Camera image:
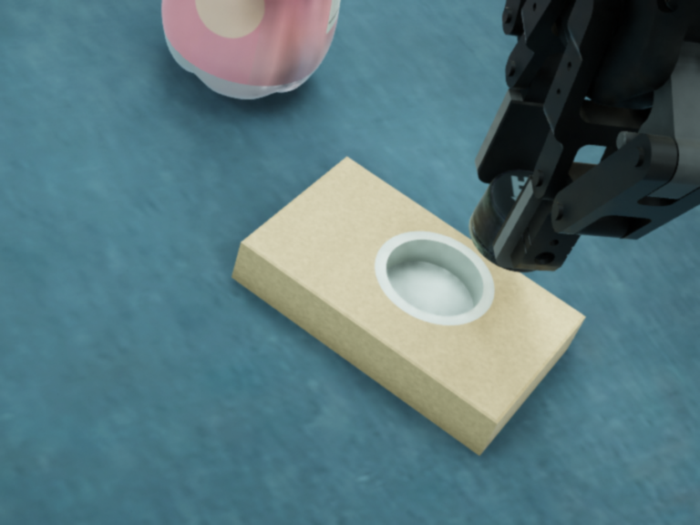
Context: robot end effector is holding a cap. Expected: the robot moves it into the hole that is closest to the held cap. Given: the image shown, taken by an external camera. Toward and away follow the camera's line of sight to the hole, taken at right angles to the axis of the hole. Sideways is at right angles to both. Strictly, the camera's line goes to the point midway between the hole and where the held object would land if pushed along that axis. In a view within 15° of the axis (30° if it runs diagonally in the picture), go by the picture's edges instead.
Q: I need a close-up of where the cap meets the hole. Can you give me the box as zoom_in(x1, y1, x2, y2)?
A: zoom_in(290, 110, 660, 480)
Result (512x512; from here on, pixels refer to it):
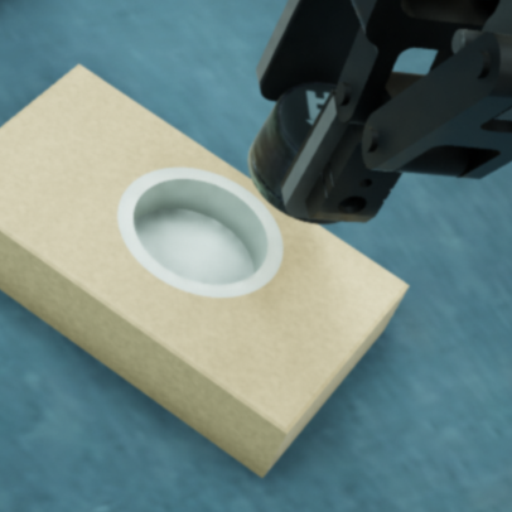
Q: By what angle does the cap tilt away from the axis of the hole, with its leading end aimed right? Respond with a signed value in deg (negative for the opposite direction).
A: -2
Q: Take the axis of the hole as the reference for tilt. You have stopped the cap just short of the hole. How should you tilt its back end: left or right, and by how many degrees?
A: Left, 2°
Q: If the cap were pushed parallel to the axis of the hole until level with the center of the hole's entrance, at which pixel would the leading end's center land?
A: (277, 236)
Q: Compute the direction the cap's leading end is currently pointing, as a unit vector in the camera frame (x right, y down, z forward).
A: [-0.25, 0.60, 0.76]
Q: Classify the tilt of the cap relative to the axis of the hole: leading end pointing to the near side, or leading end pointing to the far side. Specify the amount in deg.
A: far side, 4°
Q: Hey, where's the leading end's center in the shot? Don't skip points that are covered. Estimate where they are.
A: (306, 175)
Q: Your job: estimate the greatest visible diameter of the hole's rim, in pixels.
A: 141 px
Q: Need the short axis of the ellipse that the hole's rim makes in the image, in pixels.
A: 98 px
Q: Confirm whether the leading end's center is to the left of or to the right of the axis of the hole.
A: right
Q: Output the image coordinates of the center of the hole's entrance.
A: (200, 230)
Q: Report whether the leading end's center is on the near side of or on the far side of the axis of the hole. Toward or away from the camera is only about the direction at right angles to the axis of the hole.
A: far side
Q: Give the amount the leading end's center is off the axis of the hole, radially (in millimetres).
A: 20 mm
